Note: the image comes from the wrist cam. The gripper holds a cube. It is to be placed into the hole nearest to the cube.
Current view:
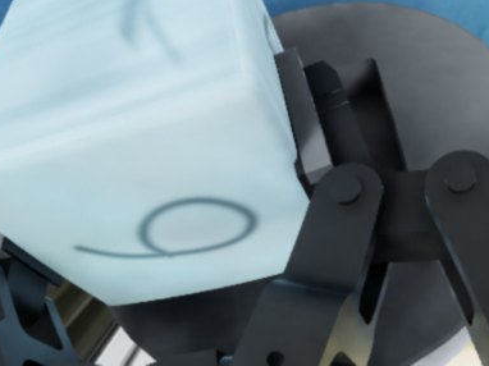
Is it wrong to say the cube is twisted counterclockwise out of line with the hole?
No
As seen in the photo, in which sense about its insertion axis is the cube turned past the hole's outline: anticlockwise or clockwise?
anticlockwise
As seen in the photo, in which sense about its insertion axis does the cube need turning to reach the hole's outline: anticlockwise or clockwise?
clockwise
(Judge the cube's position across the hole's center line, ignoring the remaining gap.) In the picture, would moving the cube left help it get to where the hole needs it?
No
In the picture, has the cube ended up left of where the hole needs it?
Yes
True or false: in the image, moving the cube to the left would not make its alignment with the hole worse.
False
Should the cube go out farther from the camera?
Yes
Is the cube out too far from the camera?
No
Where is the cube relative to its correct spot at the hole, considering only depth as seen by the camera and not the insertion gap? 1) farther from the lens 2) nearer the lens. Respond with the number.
2
